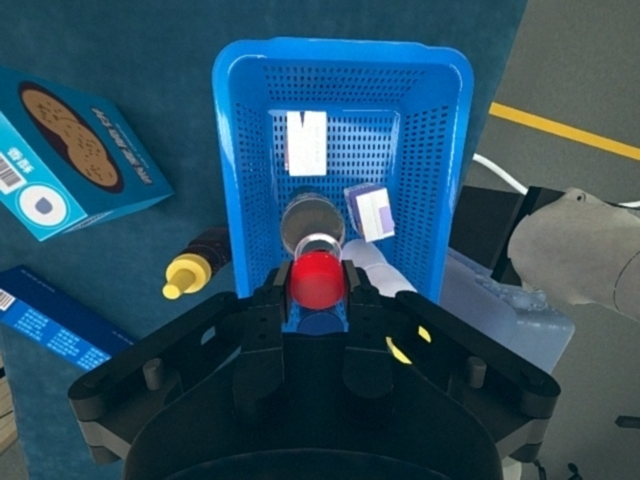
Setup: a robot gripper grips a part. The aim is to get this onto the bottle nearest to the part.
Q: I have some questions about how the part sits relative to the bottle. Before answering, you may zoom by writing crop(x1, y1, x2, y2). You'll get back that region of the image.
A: crop(260, 210, 360, 310)
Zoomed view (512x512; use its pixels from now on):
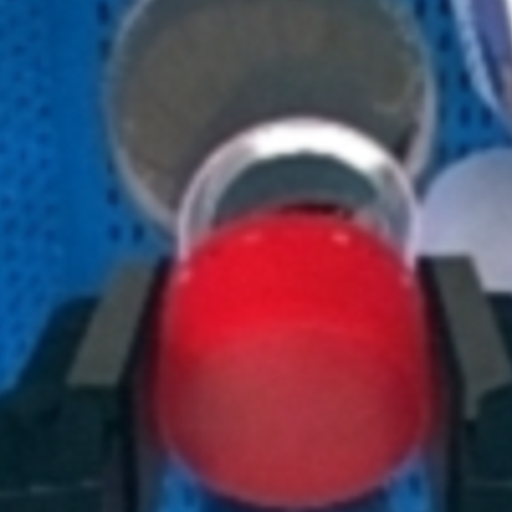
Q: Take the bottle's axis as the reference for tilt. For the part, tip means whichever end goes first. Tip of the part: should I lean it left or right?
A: Left.
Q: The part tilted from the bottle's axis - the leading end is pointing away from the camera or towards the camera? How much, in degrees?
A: Towards, 14 deg
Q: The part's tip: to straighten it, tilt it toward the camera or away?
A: Away, by 14°.
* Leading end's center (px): [293, 317]
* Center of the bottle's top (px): [311, 284]
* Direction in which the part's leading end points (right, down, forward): [-0.01, -0.54, 0.84]
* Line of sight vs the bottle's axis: 24 deg
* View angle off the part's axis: 40 deg
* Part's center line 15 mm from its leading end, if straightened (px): [304, 377]
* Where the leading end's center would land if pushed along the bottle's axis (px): [288, 286]
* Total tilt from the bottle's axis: 16 deg
